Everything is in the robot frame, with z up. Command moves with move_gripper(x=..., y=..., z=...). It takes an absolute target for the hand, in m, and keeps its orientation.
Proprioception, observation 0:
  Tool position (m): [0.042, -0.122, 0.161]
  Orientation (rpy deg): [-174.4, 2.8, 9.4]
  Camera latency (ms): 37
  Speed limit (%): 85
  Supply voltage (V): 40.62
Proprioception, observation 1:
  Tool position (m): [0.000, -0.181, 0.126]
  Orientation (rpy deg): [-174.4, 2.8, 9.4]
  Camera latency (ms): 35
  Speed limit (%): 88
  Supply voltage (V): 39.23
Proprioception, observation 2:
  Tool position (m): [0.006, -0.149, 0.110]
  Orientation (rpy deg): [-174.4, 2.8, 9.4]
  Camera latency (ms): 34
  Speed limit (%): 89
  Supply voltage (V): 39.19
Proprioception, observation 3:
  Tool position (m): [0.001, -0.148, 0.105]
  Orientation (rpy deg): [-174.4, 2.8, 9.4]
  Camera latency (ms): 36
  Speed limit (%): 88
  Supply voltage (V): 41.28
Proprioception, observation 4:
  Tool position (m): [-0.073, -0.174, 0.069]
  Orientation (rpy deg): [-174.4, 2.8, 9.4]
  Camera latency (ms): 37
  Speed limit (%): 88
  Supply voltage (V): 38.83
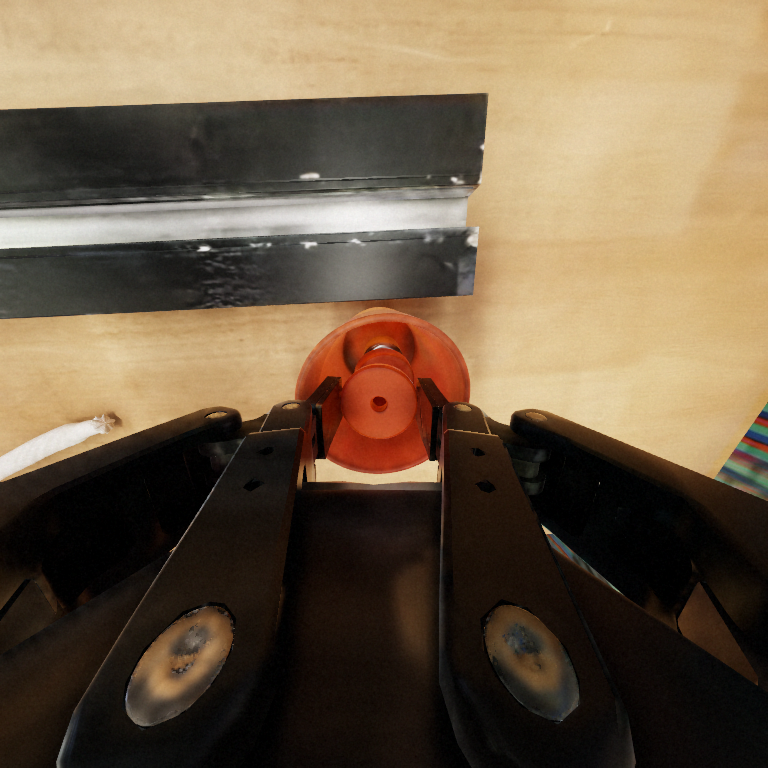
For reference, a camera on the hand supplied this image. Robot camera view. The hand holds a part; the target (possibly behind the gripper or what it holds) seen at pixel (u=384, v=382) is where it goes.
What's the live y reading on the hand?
-0.174

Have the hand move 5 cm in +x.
move_gripper(x=-0.023, y=-0.174, z=0.069)
